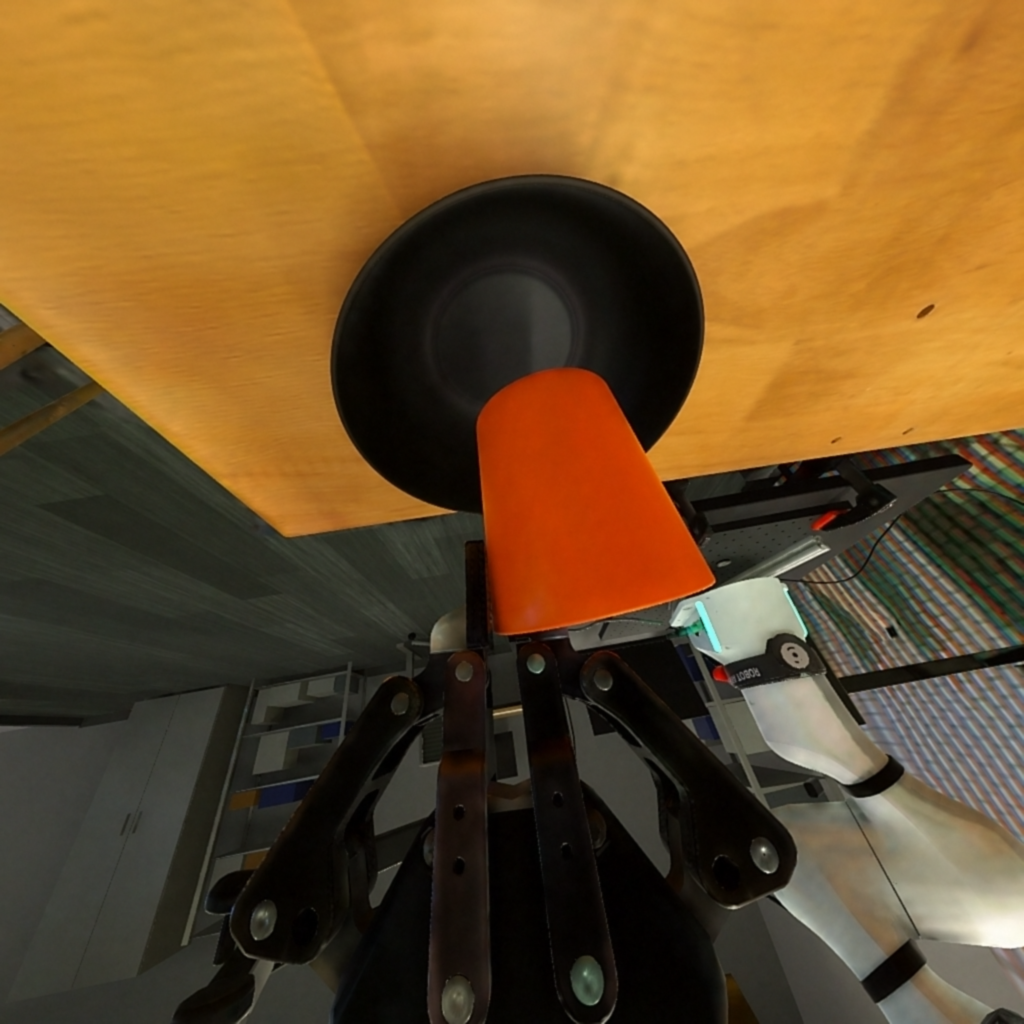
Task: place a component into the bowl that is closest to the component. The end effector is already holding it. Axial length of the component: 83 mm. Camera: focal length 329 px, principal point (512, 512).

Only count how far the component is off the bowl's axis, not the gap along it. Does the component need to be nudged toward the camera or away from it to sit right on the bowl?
Away from it

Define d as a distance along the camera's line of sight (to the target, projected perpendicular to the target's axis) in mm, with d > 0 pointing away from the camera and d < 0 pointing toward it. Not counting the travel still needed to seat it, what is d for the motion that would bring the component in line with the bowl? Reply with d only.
15.4

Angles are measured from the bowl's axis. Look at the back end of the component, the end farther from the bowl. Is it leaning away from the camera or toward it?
Away

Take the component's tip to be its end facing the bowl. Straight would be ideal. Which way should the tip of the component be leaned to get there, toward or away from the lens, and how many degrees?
Away from the lens, 20°

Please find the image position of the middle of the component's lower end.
(539, 409)

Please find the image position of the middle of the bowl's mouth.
(524, 417)

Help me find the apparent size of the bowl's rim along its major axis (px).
375

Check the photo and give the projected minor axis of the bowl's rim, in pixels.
316

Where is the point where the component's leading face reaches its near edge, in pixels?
(531, 370)

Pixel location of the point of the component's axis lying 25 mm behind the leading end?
(555, 462)

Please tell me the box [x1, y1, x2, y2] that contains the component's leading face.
[477, 364, 602, 441]

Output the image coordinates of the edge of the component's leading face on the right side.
(602, 388)

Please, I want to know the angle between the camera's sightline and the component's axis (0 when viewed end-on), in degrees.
60

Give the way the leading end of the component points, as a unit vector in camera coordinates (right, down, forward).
[-0.24, -0.94, 0.24]

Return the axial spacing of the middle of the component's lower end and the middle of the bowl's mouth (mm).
16.3

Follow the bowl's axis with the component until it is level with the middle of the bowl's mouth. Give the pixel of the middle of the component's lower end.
(532, 386)

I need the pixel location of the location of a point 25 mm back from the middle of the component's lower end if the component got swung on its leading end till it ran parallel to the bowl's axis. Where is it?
(552, 450)
